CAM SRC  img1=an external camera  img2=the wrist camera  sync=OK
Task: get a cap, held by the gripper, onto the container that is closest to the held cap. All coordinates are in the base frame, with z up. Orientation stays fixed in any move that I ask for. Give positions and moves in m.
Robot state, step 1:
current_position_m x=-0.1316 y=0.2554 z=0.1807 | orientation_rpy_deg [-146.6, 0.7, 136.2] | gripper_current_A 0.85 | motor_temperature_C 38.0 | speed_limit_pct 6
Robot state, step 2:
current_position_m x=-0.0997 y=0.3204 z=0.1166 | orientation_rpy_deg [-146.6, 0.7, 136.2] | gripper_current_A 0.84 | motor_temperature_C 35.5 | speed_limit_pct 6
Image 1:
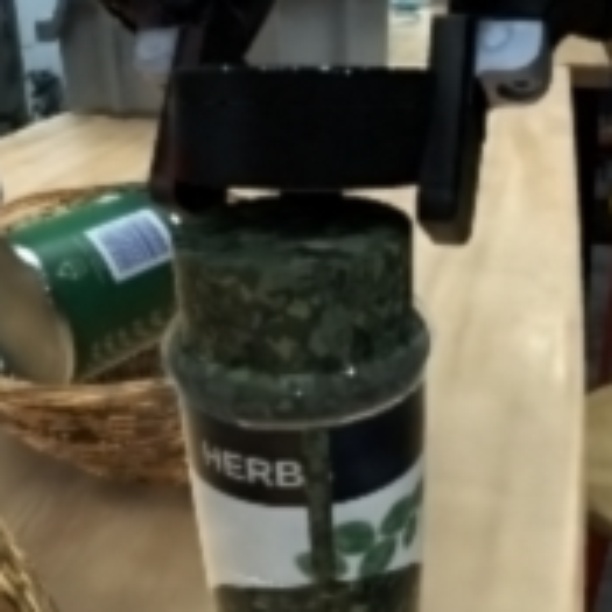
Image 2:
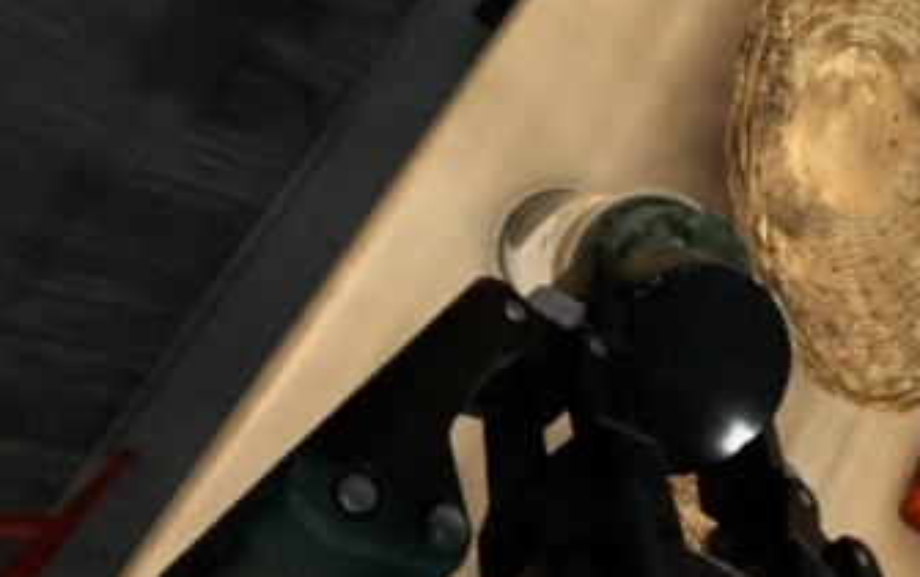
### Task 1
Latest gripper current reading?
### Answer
0.84 A
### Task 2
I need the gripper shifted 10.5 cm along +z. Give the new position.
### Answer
x=-0.0997 y=0.3204 z=0.2216
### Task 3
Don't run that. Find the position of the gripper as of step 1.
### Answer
x=-0.1316 y=0.2554 z=0.1807
